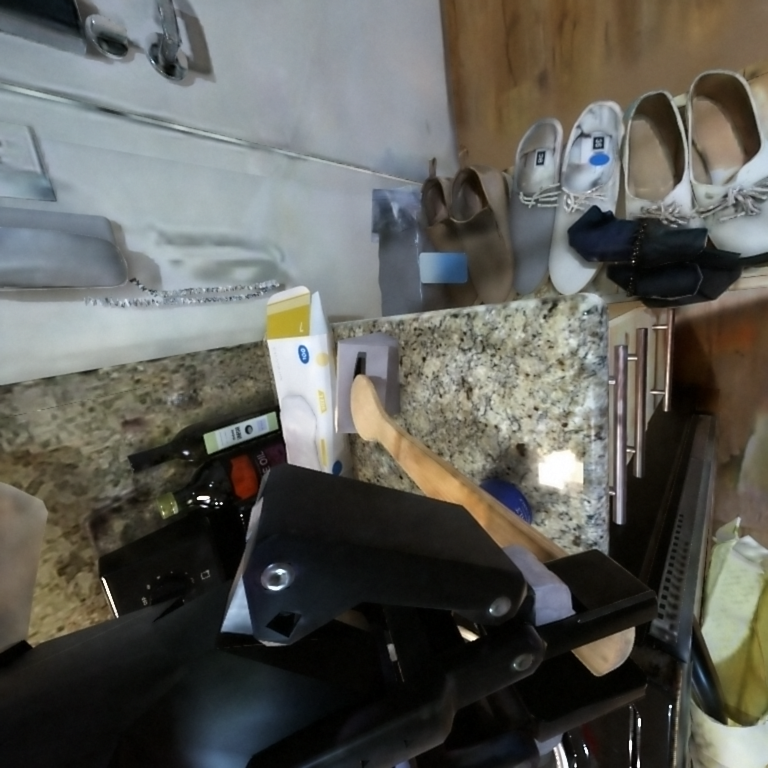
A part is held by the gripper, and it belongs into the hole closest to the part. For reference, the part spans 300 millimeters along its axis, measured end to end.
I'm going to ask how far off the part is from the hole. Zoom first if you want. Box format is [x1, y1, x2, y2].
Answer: [310, 300, 490, 480]
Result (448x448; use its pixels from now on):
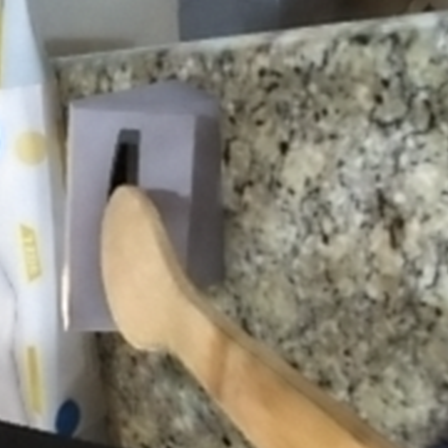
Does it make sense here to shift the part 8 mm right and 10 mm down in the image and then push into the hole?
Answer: No. That move goes the wrong way. Swing the part's tail end 9° left, pivoting on its leading end. Move the part 8 mm right and 10 mm up in the image. Then guide it straight in.
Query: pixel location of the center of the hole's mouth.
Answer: (121, 214)
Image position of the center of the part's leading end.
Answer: (105, 240)
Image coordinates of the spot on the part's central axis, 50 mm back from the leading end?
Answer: (137, 272)
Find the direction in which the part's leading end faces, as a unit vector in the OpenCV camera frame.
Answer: [-0.33, -0.21, 0.92]
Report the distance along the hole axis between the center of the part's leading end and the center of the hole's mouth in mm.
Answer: Can't tell exactly from nearly end-on: roughly 0 to 29 mm. A side view would help.
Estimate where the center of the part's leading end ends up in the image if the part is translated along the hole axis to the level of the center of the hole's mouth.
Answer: (104, 236)
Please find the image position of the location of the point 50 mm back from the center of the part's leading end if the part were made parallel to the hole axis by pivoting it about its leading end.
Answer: (118, 271)
